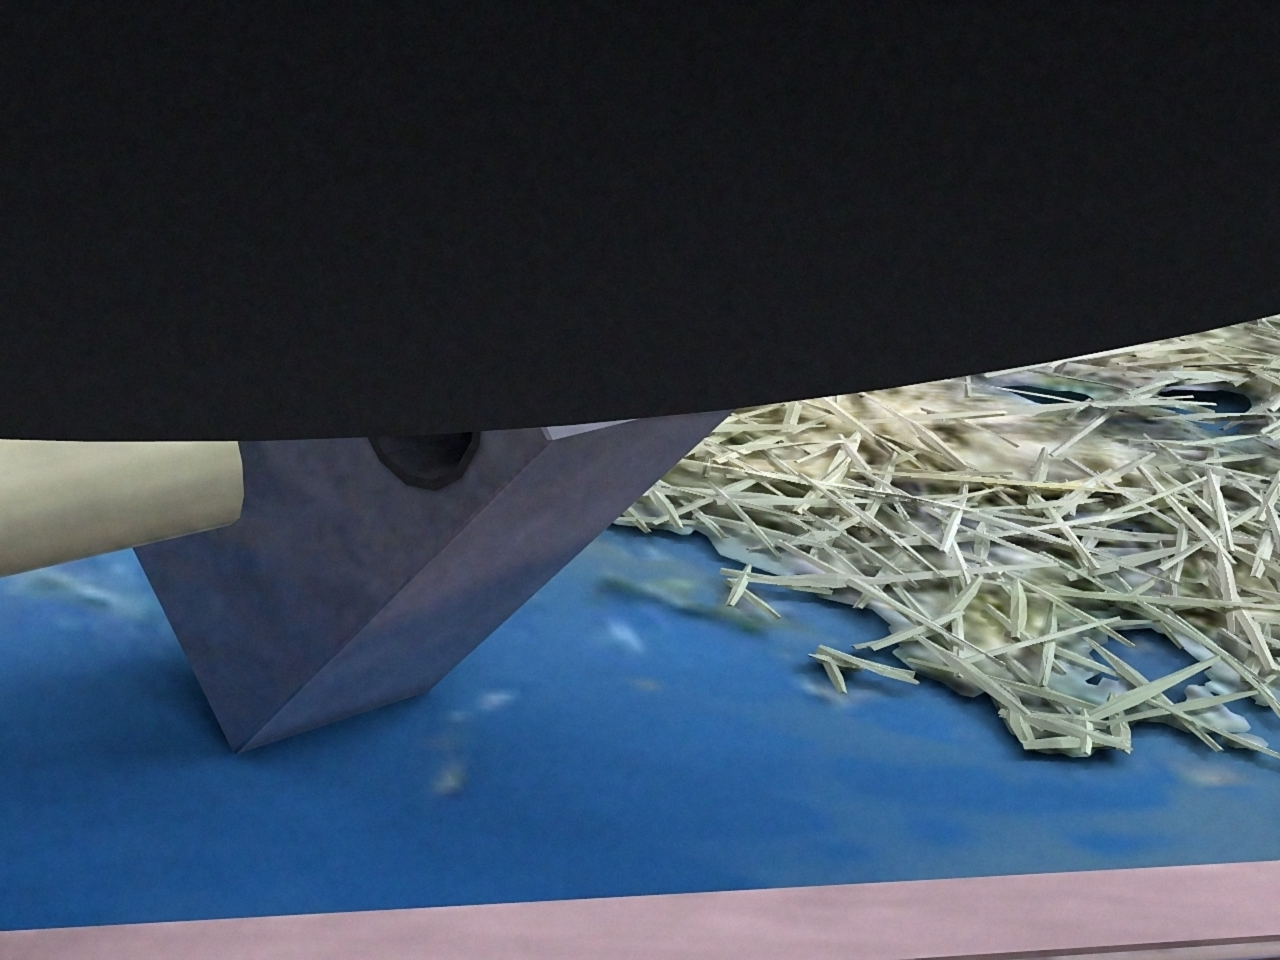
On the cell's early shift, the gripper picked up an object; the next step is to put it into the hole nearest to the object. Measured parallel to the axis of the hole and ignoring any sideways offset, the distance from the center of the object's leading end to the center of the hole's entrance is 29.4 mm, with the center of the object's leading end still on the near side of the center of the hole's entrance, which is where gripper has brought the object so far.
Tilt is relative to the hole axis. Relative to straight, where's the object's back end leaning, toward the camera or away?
It's leaning away from the camera.
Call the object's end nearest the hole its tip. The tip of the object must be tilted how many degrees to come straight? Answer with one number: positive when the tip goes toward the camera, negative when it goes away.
-17°
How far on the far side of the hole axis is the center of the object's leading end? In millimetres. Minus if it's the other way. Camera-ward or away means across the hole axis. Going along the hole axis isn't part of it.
8.5
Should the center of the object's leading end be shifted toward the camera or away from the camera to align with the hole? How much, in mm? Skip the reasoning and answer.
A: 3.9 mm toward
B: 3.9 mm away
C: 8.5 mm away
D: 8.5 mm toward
D
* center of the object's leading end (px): (214, 447)
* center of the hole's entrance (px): (415, 392)
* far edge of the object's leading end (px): (191, 452)
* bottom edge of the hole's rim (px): (435, 479)
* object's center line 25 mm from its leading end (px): (33, 485)
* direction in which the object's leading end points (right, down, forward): [0.87, -0.21, 0.45]
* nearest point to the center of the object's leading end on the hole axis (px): (247, 428)
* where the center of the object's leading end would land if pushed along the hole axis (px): (381, 410)
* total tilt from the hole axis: 17°
